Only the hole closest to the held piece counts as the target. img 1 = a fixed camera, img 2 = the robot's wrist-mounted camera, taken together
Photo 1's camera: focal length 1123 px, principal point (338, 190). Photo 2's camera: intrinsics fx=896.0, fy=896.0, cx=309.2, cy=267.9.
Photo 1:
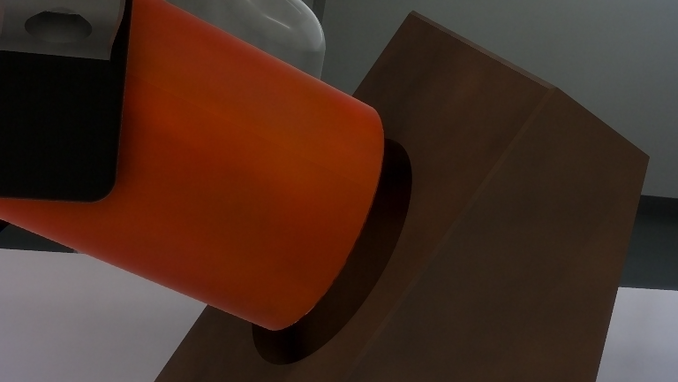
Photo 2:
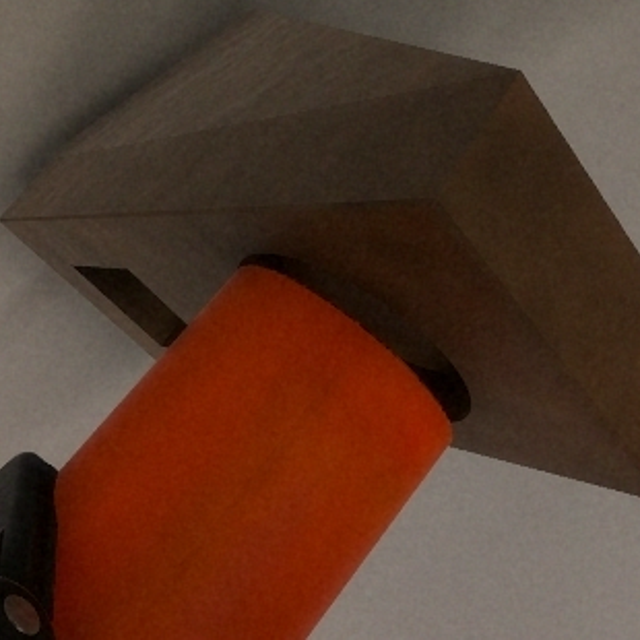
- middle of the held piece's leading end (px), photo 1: (317, 216)
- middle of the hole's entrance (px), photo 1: (327, 248)
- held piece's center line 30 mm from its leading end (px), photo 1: (172, 149)
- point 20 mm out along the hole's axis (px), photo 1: (240, 196)
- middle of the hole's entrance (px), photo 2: (349, 342)
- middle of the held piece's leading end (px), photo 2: (341, 356)
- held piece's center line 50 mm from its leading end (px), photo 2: (140, 605)
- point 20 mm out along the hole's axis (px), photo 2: (286, 437)
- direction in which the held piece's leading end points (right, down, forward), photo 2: [0.62, -0.73, 0.29]
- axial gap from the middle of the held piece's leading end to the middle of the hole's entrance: 4.3 mm
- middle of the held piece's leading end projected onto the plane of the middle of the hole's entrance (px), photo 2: (355, 335)
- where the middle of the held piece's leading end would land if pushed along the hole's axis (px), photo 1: (335, 227)

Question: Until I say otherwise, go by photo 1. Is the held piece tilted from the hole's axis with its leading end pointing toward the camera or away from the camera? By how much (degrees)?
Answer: toward, 3 degrees

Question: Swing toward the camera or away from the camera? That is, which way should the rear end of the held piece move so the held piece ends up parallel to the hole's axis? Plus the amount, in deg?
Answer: toward, 3 degrees

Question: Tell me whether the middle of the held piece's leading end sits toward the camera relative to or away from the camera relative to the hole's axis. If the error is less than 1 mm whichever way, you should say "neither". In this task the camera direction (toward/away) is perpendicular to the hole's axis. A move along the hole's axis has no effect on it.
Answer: away

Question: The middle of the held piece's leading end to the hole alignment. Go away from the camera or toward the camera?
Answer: toward

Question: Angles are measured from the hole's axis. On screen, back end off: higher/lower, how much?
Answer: Lower, 6°

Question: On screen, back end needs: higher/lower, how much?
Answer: Higher, 6°

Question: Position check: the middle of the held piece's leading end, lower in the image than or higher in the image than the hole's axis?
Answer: higher
